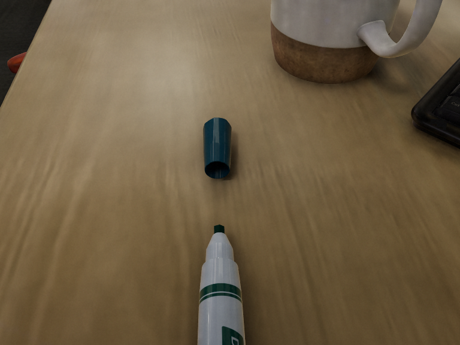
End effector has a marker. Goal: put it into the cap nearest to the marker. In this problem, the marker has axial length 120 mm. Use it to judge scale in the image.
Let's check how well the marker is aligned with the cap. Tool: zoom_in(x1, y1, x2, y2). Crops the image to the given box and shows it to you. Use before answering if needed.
zoom_in(110, 100, 300, 290)
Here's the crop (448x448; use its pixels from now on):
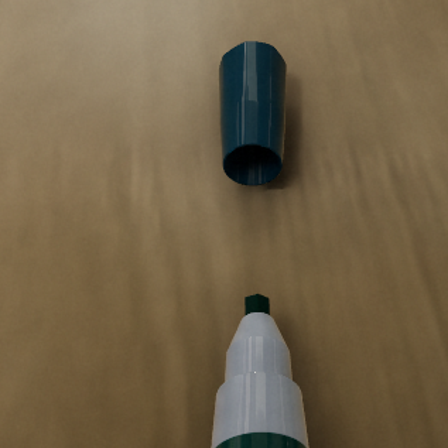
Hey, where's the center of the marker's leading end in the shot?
[254, 295]
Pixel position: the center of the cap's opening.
[252, 165]
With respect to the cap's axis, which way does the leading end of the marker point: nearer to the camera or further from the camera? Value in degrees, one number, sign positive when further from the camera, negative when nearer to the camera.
2.6
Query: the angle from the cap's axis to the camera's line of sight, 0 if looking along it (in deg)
45.0°
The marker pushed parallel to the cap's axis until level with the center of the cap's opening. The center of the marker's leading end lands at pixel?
[254, 155]
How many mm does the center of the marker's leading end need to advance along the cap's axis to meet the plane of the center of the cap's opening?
40 mm
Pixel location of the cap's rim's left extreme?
[224, 165]
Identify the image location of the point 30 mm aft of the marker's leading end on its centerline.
[256, 425]
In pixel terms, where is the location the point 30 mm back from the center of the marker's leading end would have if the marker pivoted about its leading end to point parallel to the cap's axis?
[254, 429]
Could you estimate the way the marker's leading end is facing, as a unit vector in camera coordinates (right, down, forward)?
[-0.03, -0.68, 0.73]
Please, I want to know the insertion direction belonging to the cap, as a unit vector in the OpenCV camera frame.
[-0.02, -0.71, 0.70]
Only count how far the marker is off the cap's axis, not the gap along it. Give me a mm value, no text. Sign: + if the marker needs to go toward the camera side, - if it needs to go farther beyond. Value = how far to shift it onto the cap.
-3
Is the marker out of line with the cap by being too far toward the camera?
Yes
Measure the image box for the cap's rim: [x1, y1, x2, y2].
[224, 145, 280, 184]
